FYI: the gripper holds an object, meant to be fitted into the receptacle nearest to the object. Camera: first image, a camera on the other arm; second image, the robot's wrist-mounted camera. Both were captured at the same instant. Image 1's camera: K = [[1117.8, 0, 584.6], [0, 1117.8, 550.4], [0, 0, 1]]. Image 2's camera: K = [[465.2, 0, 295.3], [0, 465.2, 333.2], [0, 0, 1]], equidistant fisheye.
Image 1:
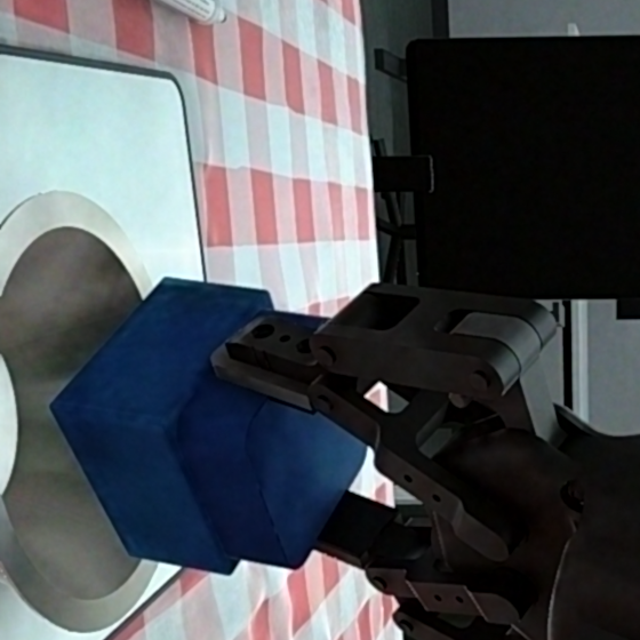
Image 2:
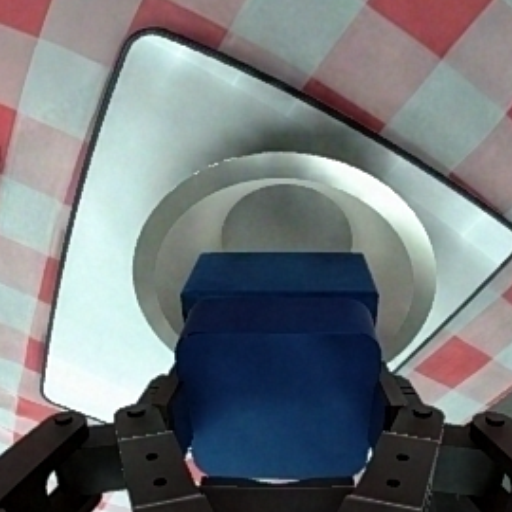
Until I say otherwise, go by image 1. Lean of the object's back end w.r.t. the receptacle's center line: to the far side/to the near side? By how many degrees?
12° to the near side
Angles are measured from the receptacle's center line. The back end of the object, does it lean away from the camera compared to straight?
No
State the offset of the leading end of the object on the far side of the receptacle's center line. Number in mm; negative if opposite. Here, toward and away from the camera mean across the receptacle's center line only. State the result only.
-0.6
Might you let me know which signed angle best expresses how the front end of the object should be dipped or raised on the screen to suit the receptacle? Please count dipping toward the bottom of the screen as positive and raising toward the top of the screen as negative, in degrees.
+8°
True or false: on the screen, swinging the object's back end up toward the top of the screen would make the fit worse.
False
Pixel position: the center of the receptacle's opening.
(92, 416)
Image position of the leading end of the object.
(145, 417)
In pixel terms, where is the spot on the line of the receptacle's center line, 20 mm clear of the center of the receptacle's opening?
(154, 416)
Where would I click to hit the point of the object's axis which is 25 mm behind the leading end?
(215, 429)
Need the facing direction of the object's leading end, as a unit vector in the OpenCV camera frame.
[-0.96, -0.17, 0.22]
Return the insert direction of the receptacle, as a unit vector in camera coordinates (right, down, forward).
[-1.00, 0.00, 0.04]
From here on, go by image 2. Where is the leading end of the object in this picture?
(282, 323)
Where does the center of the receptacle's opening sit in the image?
(283, 297)
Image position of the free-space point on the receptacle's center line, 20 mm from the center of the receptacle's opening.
(281, 329)
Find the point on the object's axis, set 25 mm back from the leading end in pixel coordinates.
(280, 356)
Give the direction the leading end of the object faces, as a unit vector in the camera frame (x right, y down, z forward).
[-0.01, -0.51, 0.86]
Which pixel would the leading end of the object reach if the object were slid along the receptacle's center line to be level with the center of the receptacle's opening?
(283, 296)
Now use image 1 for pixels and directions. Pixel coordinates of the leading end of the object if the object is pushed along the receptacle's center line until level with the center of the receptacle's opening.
(91, 417)
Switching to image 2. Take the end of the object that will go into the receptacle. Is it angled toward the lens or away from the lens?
Away from the lens
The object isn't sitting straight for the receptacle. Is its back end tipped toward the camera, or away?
Toward
